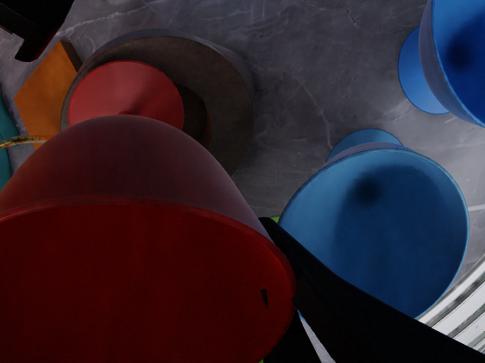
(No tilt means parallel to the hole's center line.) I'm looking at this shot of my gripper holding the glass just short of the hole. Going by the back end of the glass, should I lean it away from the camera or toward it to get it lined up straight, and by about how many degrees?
Away from the camera, 5°
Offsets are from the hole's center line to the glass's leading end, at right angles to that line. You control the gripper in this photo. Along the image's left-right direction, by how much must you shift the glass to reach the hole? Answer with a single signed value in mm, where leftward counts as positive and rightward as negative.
-21 mm
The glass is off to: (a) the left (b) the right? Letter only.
a
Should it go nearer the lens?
No
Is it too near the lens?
Yes
